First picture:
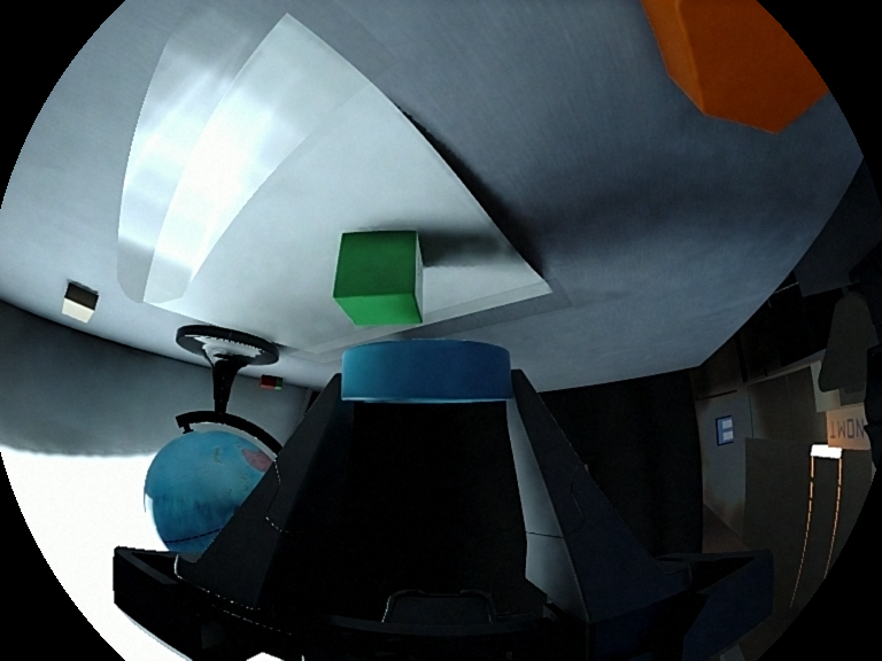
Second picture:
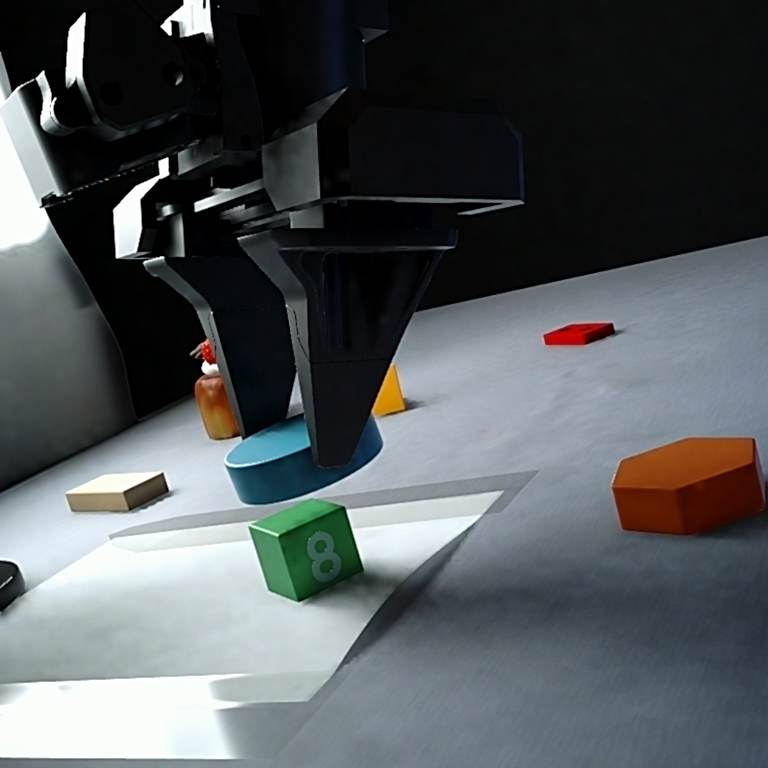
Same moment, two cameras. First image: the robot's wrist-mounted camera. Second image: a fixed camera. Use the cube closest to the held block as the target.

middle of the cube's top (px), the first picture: [380, 312]
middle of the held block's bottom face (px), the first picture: [426, 355]
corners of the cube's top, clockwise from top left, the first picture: [330, 298], [415, 294], [423, 324], [354, 326]
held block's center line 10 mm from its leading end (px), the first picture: [426, 388]
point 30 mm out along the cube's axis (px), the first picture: [377, 400]
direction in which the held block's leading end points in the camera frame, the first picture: [-0.01, -0.97, 0.24]
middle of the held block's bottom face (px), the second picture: [311, 470]
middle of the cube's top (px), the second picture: [295, 515]
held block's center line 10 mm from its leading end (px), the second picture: [301, 443]
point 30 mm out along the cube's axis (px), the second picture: [270, 434]
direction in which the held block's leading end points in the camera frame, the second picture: [0.34, 0.92, 0.21]
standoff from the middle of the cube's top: 16.6 mm
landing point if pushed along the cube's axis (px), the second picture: [325, 516]
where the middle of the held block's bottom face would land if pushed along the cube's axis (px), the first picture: [426, 306]
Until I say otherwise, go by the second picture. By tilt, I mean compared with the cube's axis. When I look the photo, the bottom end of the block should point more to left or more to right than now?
left
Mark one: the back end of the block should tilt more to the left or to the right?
right
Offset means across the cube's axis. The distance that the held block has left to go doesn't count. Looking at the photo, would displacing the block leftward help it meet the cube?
Yes
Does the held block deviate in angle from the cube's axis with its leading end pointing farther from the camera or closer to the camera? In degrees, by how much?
farther, 1.6°
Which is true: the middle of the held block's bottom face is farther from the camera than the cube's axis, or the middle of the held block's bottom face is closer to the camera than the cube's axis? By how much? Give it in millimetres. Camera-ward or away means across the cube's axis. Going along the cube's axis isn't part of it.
closer, 13.4 mm
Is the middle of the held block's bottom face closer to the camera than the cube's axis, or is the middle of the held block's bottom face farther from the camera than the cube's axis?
closer
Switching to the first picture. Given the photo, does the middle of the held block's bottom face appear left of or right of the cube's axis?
right
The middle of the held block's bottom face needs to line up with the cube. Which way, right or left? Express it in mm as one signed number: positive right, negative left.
-15.3
